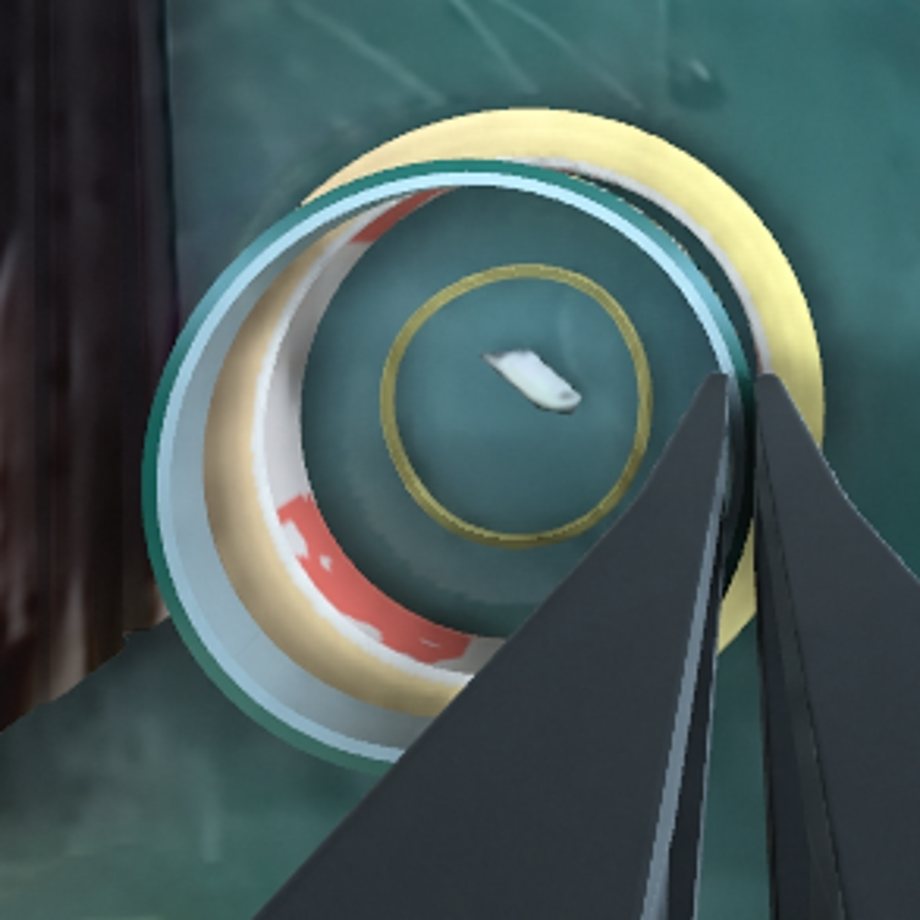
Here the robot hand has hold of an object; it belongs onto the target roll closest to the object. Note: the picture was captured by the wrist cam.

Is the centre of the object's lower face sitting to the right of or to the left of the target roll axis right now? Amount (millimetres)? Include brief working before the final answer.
Leading end at [473, 443], target roll at [520, 411]
Gap along the axis ≈ 4.7 mm
Pushed straight on, it lands at [483, 434]
Its miss has a component of 36.6 px left
Scale that way ≈ 6.63 px/mm
Offset = 36.6 / 6.63 = 5.5 mm
Answer: 5.5 mm left
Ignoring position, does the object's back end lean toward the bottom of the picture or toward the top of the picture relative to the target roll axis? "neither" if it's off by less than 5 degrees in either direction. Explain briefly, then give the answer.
Leading end at [473, 443]
10 mm back along its center line: [450, 468]
If it were straight, that would be at [451, 464]
The difference has a component of 3.6 px toward the bottom of the picture
At about 7.86 px/mm, that's 3.6 / 7.86 = 0.5 mm
Its back end leans asin(0.5 / 10) = 3° that way, so its leading end points toward the top of the picture
Answer: neither
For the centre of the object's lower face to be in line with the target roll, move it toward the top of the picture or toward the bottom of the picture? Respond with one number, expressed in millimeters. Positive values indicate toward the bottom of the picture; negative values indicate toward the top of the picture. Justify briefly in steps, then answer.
Leading end at [473, 443], target roll at [520, 411]
Gap along the axis ≈ 4.7 mm
Pushed straight on, it lands at [483, 434]
Its miss has a component of 23.1 px toward the bottom of the picture
Scale that way ≈ 6.76 px/mm
Offset = 23.1 / 6.76 = 3.4 mm
Answer: -3.4
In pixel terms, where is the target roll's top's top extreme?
[532, 106]
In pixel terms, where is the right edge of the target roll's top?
[826, 405]
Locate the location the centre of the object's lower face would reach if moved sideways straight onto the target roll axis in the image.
[513, 418]
